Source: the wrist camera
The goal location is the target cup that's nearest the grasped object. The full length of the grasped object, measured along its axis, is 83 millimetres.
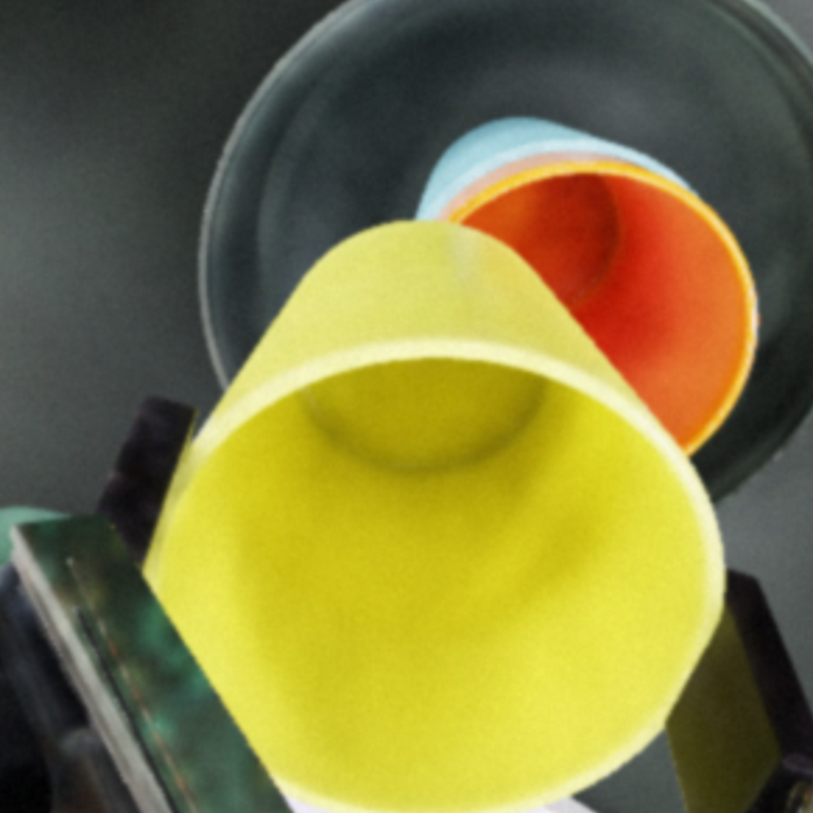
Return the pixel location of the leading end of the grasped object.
(421,350)
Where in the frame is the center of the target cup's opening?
(577,341)
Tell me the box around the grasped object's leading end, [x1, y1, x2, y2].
[282, 218, 559, 471]
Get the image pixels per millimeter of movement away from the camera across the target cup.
4.3
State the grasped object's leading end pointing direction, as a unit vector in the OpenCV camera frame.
[-0.02, -0.40, 0.92]
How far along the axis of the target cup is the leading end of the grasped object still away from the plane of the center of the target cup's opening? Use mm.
17.9 mm
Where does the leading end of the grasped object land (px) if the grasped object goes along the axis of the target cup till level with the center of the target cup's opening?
(416,318)
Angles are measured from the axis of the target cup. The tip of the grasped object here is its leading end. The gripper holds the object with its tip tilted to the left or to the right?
The tip is tilted to the right.
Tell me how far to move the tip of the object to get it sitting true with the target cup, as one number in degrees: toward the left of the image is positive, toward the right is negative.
2°
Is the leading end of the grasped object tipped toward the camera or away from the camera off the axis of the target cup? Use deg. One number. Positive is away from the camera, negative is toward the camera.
-1
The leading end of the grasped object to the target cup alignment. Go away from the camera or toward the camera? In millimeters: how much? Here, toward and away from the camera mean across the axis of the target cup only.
Away, 15.9 mm
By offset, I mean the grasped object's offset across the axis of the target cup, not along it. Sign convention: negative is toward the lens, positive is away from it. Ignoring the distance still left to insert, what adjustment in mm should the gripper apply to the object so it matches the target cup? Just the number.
15.9
